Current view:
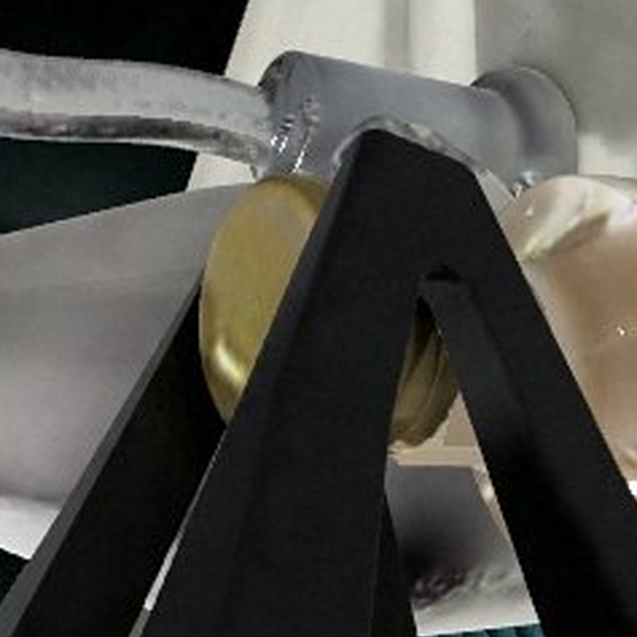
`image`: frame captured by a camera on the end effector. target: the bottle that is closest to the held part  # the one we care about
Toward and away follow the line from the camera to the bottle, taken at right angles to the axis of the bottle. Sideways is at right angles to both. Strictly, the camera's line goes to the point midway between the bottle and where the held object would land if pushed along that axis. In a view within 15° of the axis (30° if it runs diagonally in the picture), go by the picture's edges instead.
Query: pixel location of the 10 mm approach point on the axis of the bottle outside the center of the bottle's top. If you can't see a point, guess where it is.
[330, 353]
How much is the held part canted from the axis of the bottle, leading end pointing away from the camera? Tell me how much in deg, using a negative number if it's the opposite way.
4
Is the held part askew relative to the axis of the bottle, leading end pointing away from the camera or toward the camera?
away
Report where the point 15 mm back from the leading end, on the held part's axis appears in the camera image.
[278, 306]
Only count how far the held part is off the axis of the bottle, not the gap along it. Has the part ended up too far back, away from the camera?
No
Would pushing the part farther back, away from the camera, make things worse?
No
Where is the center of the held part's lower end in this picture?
[391, 315]
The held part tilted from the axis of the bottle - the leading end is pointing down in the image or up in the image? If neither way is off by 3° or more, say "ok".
ok
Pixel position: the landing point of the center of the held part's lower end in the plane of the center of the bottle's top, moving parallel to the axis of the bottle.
[431, 318]
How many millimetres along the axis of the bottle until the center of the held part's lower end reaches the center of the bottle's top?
6 mm
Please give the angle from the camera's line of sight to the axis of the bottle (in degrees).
55°
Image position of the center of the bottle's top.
[404, 357]
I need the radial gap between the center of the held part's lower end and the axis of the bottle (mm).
6 mm
